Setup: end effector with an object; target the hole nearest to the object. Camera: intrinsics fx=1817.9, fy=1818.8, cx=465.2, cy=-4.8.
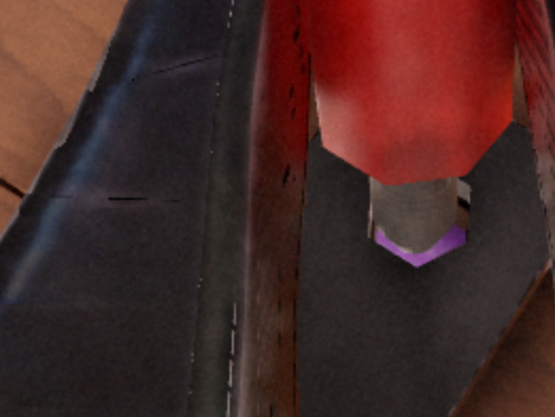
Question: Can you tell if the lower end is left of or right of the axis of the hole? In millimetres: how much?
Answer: 0.4 mm left
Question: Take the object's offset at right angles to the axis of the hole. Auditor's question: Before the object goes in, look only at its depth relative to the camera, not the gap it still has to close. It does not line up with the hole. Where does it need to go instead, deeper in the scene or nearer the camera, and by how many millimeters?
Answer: Deeper in the scene, 3.1 mm
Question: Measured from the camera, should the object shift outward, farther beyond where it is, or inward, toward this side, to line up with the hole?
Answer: Outward
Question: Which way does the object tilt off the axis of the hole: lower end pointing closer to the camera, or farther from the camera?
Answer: Closer
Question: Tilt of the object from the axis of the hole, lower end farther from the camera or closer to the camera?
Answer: Closer
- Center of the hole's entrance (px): [419, 211]
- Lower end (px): [415, 236]
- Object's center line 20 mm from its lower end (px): [412, 117]
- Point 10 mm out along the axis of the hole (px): [419, 177]
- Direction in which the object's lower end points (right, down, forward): [-0.01, 0.62, 0.79]
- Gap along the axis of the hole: 2.0 mm
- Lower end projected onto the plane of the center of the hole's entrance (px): [415, 242]
